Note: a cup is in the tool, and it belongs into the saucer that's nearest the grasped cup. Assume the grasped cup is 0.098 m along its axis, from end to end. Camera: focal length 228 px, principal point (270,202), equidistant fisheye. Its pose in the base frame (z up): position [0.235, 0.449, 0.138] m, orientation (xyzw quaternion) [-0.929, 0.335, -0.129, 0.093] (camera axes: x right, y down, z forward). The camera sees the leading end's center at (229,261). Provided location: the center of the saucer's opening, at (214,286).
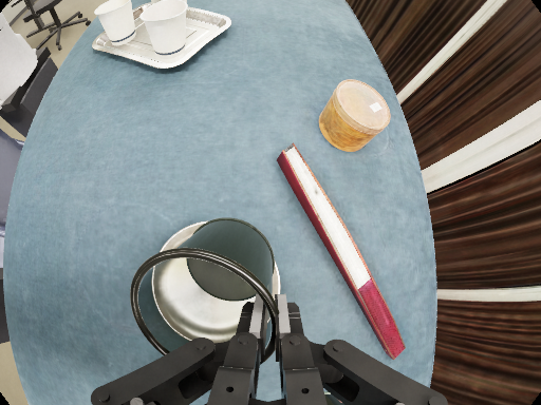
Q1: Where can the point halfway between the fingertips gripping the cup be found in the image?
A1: (270,312)
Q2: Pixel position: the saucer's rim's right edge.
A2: (277,286)
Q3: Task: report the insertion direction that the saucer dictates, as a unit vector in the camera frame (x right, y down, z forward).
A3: [-0.18, 0.26, 0.95]
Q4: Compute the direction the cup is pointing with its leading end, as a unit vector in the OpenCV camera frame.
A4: [0.04, -0.13, 0.99]
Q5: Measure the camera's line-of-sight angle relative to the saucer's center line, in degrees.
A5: 7 degrees
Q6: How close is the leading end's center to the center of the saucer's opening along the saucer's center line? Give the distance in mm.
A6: Can't tell exactly from nearly end-on: probably 10 to 36 mm. A side view would settle it.
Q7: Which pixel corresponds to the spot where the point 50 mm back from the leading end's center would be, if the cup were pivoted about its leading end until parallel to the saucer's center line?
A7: (229,261)
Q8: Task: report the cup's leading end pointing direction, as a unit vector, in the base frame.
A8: [0.40, 0.16, -0.90]
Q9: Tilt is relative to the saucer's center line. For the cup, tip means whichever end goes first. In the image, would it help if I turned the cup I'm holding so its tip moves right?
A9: No
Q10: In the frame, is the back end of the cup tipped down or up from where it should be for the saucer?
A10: down
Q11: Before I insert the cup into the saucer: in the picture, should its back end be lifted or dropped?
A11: Lifted
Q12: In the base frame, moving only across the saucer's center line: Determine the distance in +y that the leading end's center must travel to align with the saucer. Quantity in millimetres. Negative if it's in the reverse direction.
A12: -10
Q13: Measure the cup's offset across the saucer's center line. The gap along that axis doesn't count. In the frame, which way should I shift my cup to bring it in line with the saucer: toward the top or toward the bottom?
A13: bottom
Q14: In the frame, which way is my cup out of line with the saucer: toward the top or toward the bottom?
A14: top
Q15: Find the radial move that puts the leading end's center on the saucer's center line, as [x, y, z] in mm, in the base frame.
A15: [-29.4, -10.3, 0.0]
